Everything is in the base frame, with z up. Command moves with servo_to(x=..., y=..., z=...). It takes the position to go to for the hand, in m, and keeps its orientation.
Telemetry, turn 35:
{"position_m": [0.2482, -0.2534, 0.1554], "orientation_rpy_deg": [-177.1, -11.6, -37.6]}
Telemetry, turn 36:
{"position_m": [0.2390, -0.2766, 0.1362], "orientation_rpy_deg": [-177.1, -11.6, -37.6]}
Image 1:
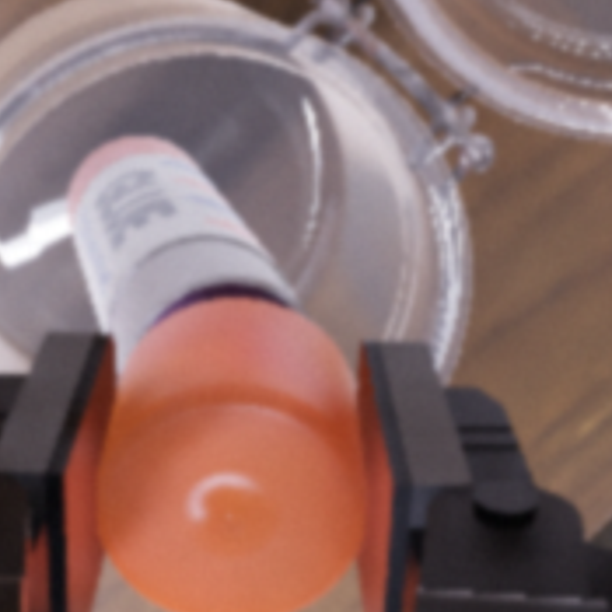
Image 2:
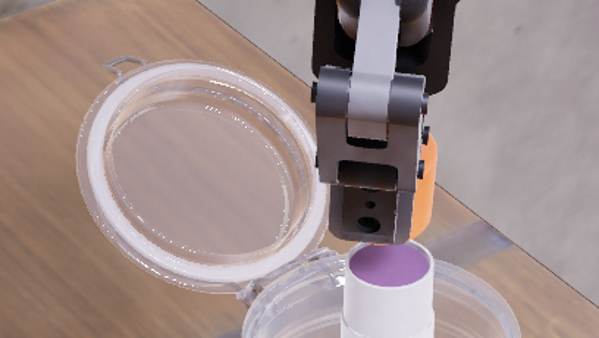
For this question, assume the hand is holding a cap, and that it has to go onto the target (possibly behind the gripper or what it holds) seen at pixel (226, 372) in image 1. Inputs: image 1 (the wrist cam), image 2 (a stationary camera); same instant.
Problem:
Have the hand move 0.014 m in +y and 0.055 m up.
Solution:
servo_to(x=0.2390, y=-0.2626, z=0.1912)

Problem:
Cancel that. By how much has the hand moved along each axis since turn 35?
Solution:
[-0.0092, -0.0232, -0.0192]

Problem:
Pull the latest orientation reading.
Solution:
[-177.1, -11.6, -37.6]
